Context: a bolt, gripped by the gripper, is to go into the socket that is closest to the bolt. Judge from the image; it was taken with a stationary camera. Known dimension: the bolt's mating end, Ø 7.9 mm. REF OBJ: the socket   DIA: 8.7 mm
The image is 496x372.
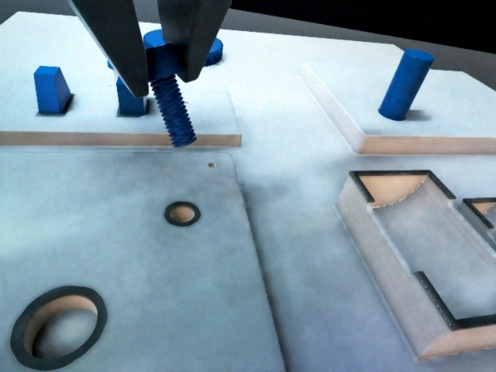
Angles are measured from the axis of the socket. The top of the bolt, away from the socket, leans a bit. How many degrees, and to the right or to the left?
19.1° to the left

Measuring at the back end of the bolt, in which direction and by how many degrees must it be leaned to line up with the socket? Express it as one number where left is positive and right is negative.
-19.1°

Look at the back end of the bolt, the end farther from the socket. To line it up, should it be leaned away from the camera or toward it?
Toward it

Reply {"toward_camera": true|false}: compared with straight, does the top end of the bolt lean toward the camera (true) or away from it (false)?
{"toward_camera": false}

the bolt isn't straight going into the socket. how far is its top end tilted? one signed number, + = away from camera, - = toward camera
+19.2°

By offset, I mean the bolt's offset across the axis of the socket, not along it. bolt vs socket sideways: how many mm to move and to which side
1 mm, left

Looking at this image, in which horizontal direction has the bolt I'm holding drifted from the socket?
To the right.

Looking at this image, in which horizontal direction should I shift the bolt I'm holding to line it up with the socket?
To the left.

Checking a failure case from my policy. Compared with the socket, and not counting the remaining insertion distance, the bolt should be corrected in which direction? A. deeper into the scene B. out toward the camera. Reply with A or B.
B

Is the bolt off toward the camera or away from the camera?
away from the camera

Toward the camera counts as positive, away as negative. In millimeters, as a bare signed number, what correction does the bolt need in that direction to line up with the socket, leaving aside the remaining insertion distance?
3
